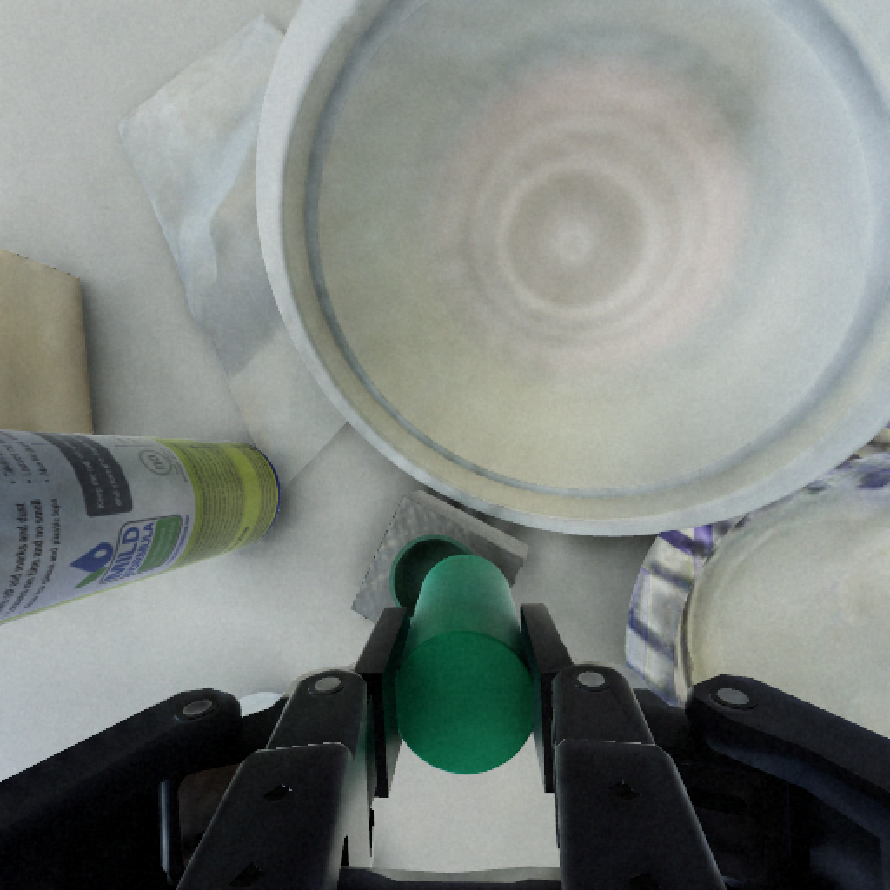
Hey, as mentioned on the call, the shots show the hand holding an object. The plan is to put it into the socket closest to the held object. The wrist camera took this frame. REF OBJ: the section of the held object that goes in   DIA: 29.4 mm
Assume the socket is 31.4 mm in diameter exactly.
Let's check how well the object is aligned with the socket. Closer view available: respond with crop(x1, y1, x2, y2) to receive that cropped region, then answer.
crop(340, 420, 660, 740)
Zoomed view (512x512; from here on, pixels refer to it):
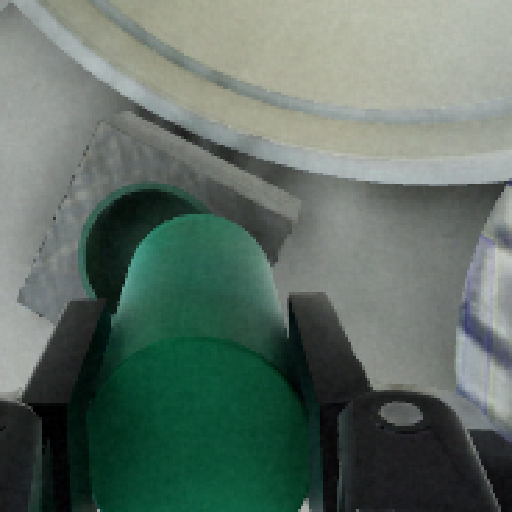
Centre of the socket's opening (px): (152, 260)
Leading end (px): (199, 284)
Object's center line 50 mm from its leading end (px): (198, 415)
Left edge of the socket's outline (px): (84, 256)
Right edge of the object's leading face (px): (272, 285)
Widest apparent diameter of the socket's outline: 145 px
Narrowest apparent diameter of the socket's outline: 134 px
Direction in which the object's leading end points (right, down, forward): [0.05, -0.03, 1.00]
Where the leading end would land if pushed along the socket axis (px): (209, 268)
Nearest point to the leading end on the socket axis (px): (139, 275)
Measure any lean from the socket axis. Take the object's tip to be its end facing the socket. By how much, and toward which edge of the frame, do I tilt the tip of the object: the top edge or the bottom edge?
3° toward the bottom edge
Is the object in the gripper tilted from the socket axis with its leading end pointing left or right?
Left
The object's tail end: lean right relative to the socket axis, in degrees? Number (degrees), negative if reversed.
10
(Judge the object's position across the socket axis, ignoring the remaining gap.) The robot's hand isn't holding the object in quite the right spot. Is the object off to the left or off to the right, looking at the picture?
It's off to the right.
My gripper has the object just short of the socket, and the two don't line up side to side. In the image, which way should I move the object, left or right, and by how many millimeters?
Left, 12.7 mm
